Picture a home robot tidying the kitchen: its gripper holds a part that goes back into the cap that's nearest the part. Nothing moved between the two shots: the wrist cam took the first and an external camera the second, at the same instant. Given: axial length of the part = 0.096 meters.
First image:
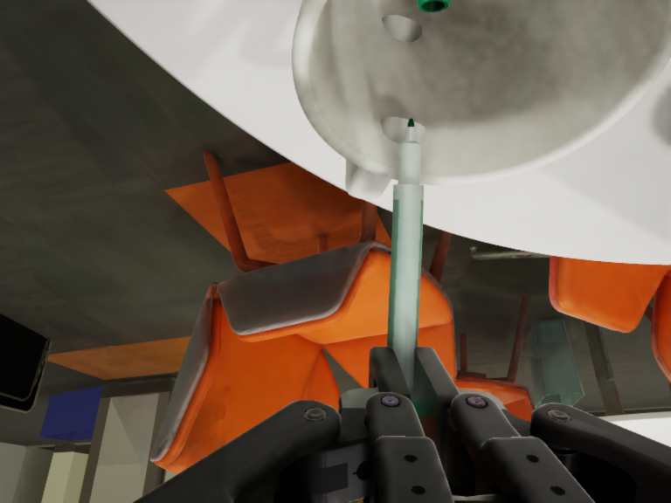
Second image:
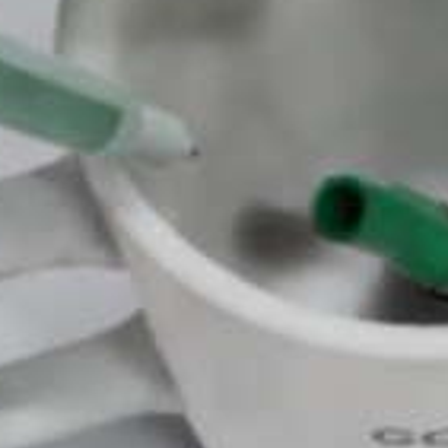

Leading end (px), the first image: (411, 118)
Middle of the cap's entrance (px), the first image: (433, 6)
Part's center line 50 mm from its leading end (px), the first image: (405, 272)
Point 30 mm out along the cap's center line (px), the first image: (430, 103)
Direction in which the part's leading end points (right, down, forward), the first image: [0.03, -1.00, -0.07]
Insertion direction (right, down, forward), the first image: [0.02, -1.00, -0.06]
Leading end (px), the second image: (194, 152)
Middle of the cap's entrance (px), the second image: (340, 208)
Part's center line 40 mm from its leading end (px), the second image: (22, 88)
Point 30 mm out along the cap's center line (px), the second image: (247, 171)
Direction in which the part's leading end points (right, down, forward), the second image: [0.37, 0.13, 0.92]
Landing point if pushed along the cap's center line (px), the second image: (306, 196)
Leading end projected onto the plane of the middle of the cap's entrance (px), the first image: (414, 8)
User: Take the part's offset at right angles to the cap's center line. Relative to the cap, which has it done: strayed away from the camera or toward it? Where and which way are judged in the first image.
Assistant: away
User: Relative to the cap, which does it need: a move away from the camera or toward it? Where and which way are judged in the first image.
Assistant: toward
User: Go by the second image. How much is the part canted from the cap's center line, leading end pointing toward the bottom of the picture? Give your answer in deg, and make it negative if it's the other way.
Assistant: -0.4
